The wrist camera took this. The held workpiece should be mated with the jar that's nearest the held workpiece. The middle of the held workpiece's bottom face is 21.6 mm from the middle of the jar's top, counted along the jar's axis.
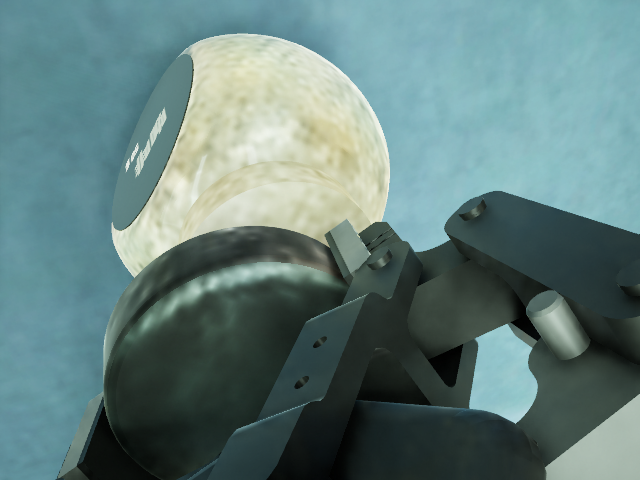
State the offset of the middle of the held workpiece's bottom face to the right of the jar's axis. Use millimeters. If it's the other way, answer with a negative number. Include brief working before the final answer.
Leading end at [243, 346], jar at [282, 273]
Gap along the axis ≈ 21.6 mm
Pushed straight on, it lands at [229, 295]
Its miss has a component of 56.7 px to the left
Scale that way ≈ 3.79 px/mm
Offset = 56.7 / 3.79 = 15.0 mm
Answer: -15.0
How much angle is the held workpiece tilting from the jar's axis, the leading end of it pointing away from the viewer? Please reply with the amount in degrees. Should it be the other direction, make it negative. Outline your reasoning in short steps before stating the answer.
If it were straight, the held workpiece would be seen about 40° from end-on
It's seen about 36° from end-on
Its back end leans 40 - 36 = 4° toward the viewer, so its leading end points away from the viewer
Answer: 4
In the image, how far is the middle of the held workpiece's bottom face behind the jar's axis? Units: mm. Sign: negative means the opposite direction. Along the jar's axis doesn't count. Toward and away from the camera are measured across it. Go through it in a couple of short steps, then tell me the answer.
Leading end at [243, 346], jar at [282, 273]
Gap along the axis ≈ 21.6 mm
Pushed straight on, it lands at [229, 295]
Its miss has a component of 4.7 px away from the viewer
Scale that way ≈ 3.07 px/mm
Offset = 4.7 / 3.07 = 1.5 mm
Answer: 1.5
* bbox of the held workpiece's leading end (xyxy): [103, 225, 371, 450]
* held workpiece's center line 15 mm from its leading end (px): [253, 384]
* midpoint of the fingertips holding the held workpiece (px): [243, 341]
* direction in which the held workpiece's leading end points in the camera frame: [-0.25, -0.45, 0.86]
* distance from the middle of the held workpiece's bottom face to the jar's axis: 15.1 mm
